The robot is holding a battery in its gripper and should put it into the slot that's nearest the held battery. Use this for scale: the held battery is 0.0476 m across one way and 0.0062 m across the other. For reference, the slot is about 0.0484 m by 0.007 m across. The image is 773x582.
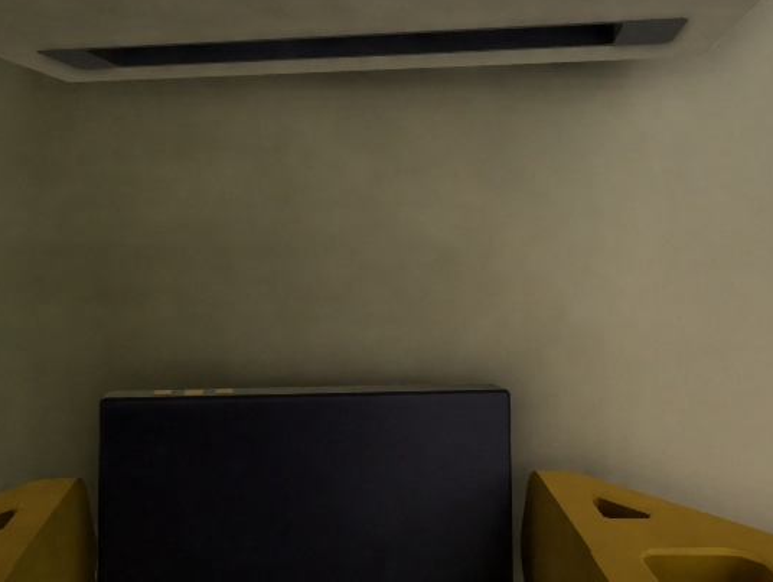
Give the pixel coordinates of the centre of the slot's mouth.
(341, 47)

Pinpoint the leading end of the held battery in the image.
(309, 389)

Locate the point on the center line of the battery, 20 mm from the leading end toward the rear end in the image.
(309, 561)

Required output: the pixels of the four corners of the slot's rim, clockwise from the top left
(83, 50), (624, 22), (613, 44), (119, 66)

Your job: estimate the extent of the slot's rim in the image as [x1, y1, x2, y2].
[83, 22, 624, 66]

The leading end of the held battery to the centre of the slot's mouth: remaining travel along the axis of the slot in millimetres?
35 mm

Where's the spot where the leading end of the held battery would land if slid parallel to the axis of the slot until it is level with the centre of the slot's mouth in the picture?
(311, 90)

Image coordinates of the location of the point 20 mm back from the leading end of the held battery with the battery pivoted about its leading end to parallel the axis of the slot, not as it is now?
(308, 558)

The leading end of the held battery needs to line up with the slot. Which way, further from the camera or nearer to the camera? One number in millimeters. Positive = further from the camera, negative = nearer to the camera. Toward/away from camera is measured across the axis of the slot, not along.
-21

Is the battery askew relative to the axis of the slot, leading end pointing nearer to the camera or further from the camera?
Further

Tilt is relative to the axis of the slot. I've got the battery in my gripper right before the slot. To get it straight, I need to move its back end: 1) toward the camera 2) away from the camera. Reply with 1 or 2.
2

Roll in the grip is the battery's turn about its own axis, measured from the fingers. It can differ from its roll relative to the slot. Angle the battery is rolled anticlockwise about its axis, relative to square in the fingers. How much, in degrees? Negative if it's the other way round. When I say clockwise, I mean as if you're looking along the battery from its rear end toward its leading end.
-5

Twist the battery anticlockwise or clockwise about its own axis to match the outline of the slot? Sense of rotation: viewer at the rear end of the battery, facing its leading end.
Anticlockwise

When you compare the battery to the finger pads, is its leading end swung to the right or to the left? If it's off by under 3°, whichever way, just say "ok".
ok

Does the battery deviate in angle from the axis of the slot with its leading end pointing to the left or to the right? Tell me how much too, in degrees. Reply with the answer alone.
Left, 1°

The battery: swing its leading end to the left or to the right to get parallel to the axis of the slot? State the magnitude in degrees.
Right, 1°
